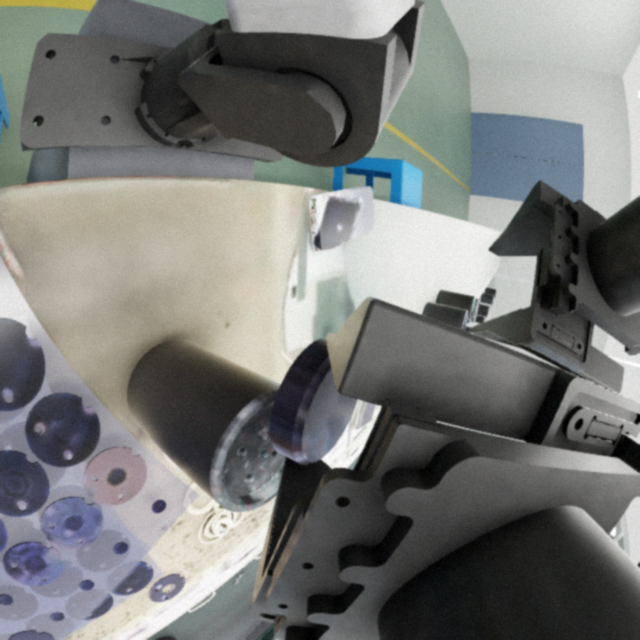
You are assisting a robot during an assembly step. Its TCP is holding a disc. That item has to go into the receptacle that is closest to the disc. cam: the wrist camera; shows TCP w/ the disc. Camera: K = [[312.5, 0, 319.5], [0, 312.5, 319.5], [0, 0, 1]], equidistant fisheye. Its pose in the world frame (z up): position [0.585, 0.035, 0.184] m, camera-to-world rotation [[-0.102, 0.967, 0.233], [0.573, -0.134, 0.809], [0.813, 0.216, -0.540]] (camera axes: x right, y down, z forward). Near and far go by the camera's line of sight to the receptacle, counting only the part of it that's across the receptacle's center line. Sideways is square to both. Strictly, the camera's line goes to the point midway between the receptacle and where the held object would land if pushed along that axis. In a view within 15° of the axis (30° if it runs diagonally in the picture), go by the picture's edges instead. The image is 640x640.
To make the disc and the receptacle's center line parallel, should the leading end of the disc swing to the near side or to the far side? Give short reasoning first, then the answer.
If it were straight, the disc would be seen about 60° from end-on
It's seen about 65° from end-on
Its back end leans 65 - 60 = 5° to the far side, so its leading end points to the near side
Final answer: far side
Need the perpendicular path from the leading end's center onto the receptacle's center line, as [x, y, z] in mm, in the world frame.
[33.5, -13.1, 0.0]
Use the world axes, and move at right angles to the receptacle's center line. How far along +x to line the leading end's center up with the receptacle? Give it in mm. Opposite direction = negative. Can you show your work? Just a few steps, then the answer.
Move toward the bottom of the picture ≈ 34.1 mm, along [0.76, -0.65, 0.00]
Move to the far side ≈ 11.7 mm, along [0.65, 0.76, 0.00]
x: 34.1 × 0.76 + 11.7 × 0.65 = 33.5 mm
Final answer: +33.5
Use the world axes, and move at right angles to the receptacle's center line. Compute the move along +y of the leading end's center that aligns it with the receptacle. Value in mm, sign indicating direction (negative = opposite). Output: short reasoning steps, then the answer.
Move toward the bottom of the picture ≈ 34.1 mm, along [0.76, -0.65, 0.00]
Move to the far side ≈ 11.7 mm, along [0.65, 0.76, 0.00]
y: 34.1 × -0.65 + 11.7 × 0.76 = -13.3 mm
Final answer: -13.3
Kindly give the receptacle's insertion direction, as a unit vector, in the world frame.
[0.00, 0.00, -1.00]
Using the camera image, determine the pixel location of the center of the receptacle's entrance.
(270, 455)
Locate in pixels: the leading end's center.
(310, 398)
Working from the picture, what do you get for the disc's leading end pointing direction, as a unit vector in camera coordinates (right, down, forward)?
[-0.85, -0.24, 0.48]
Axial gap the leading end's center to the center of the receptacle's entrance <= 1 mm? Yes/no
no
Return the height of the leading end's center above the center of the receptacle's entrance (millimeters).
11.7
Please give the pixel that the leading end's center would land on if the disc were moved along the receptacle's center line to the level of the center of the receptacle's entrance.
(290, 389)
